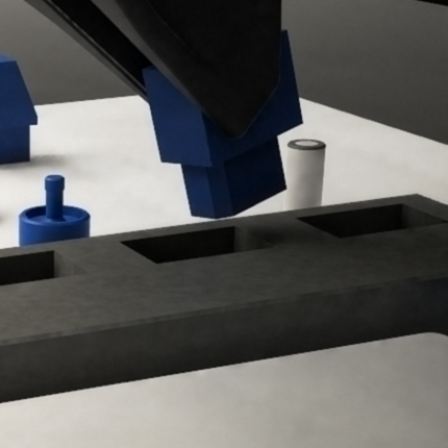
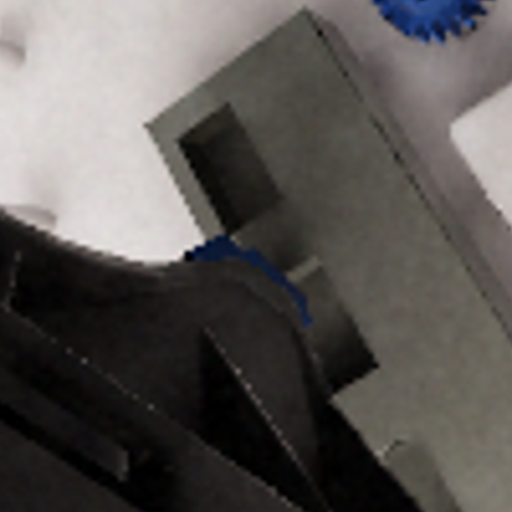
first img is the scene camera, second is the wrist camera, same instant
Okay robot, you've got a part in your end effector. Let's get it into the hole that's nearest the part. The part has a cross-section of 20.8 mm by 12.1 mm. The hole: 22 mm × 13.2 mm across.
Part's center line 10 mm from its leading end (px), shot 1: [232, 143]
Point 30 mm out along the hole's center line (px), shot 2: [247, 335]
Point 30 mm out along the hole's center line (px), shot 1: [205, 60]
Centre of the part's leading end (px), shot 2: [267, 287]
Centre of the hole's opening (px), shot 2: [316, 328]
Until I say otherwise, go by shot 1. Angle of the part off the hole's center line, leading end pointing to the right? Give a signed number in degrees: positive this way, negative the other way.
13
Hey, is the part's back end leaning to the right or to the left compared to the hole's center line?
Left
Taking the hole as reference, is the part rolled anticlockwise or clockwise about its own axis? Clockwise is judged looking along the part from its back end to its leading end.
Anticlockwise
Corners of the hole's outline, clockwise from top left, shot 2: [257, 293], [315, 254], [379, 366], [317, 404]
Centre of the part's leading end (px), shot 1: [243, 200]
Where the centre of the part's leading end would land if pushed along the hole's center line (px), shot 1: [241, 233]
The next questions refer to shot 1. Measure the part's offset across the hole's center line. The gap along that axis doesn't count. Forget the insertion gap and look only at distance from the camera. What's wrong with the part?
Too far from the camera.
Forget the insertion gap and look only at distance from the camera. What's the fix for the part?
Move it toward the camera.
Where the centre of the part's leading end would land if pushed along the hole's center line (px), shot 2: [279, 287]
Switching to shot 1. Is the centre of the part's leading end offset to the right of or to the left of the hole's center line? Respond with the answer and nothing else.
Right
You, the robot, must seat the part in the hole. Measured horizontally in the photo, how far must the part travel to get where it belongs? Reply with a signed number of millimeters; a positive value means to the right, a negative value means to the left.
-7.1 mm
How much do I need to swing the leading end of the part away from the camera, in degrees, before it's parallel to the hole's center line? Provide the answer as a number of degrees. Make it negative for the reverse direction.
-3
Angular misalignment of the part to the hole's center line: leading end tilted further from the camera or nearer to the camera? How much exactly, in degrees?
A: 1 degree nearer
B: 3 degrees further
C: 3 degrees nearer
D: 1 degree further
B
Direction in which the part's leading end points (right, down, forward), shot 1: [0.26, 0.90, 0.35]
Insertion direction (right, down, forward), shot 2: [0.44, 0.19, 0.88]
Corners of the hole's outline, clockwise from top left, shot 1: [118, 241], [235, 225], [277, 246], [156, 263]
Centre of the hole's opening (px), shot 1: [197, 244]
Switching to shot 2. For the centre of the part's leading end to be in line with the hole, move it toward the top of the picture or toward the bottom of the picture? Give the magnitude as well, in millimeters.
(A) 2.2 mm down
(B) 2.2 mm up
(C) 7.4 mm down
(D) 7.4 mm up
C
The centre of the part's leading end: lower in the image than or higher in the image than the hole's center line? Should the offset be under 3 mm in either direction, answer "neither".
Higher
